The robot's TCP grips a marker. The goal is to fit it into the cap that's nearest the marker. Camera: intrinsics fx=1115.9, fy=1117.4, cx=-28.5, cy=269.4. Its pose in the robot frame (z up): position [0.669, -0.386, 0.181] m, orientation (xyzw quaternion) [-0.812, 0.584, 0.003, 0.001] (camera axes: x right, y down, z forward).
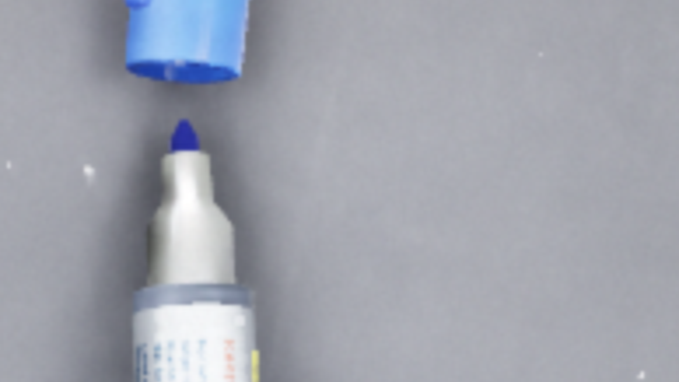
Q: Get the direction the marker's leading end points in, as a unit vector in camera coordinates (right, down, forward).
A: [-0.01, -0.98, 0.21]
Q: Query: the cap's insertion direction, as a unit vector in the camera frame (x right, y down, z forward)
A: [0.10, -1.00, 0.00]
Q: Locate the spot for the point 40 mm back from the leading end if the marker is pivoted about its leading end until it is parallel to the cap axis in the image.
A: [158, 376]
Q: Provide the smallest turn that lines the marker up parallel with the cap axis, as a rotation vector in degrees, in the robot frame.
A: [3, -12, -6]
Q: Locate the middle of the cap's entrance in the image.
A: [182, 72]
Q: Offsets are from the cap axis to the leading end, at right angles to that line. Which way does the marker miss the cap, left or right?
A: right
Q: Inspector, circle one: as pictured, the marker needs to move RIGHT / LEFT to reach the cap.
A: Left
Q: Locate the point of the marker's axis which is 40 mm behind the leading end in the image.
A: [195, 377]
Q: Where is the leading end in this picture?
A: [183, 120]
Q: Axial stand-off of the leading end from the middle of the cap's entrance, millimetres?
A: 7.0 mm
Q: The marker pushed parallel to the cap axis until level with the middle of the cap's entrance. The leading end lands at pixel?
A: [187, 75]
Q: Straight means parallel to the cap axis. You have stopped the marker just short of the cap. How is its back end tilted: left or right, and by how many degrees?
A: Right, 8°
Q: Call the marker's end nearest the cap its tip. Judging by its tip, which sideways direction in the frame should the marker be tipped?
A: Right
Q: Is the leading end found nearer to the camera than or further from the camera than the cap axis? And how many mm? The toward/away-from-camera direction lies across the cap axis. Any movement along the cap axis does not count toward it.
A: Unclear from this view: somewhere between 0.0 mm and 13.0 mm further. A closer look or another angle would help.
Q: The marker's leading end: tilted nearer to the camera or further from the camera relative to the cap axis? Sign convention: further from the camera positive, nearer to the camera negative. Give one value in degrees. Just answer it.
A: 11
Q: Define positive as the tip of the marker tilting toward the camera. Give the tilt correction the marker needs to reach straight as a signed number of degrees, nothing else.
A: 11
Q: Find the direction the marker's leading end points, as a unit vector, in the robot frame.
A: [0.92, 0.32, -0.21]
